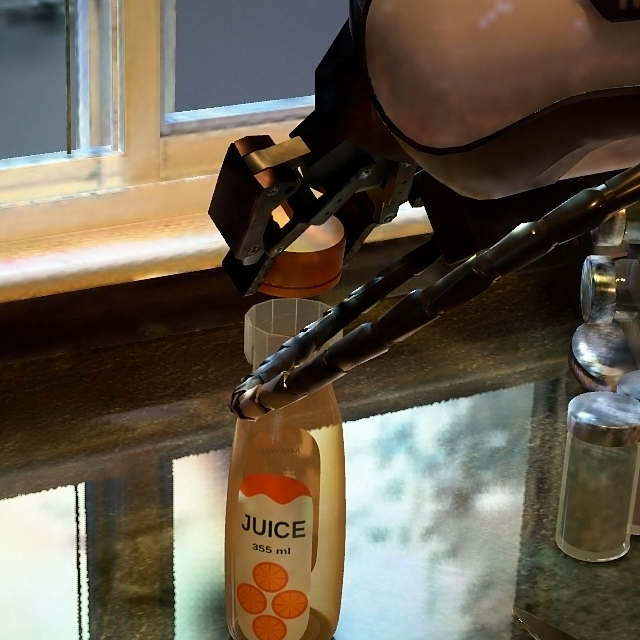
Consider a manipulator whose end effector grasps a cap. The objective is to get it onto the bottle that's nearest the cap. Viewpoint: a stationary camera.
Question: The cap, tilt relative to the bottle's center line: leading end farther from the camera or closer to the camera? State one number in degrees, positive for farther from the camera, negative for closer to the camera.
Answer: 7
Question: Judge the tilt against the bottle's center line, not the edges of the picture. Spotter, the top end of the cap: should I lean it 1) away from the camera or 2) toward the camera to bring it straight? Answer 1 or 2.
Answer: 1
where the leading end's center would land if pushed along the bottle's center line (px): (284, 323)
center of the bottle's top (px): (294, 317)
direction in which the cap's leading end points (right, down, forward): [-0.14, 0.85, 0.51]
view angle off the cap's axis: 61°
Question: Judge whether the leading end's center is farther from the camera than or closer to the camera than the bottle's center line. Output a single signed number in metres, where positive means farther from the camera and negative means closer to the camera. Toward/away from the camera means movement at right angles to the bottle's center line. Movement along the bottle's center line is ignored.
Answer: -0.0070
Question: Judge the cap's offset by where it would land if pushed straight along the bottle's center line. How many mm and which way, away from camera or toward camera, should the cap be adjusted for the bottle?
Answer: 7.0 mm away from the camera.
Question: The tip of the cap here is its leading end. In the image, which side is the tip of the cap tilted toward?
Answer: Left
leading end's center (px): (285, 269)
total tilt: 9°
